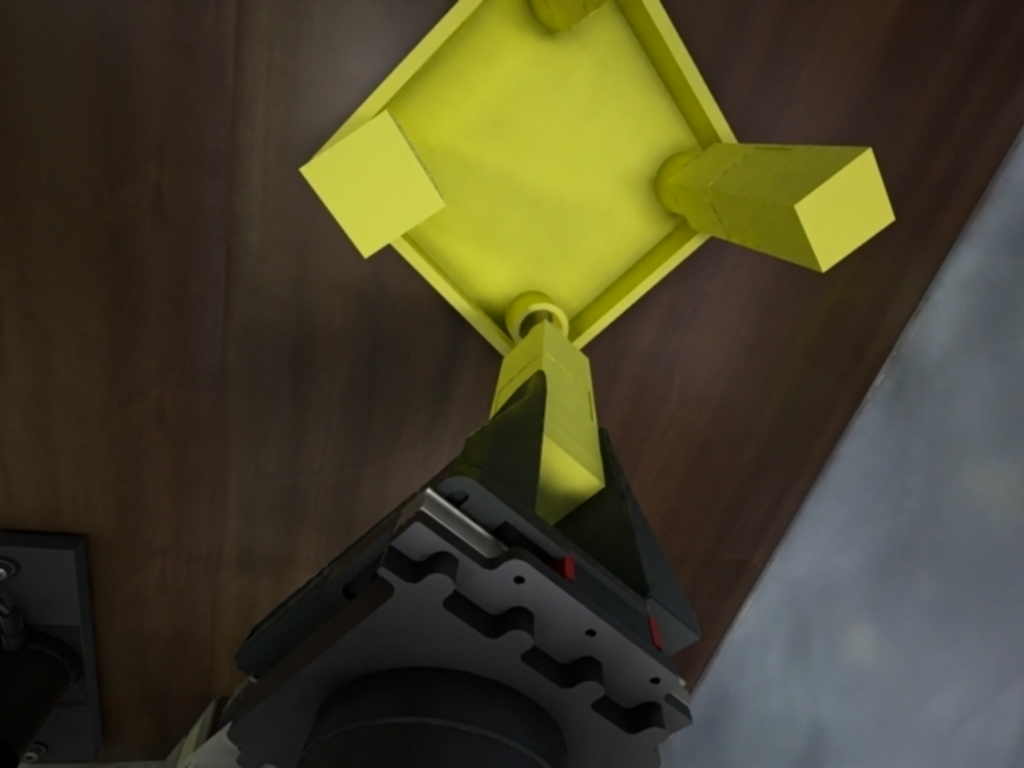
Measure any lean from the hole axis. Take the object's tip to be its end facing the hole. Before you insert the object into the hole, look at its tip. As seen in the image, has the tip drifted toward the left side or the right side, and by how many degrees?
The right side, 15 degrees
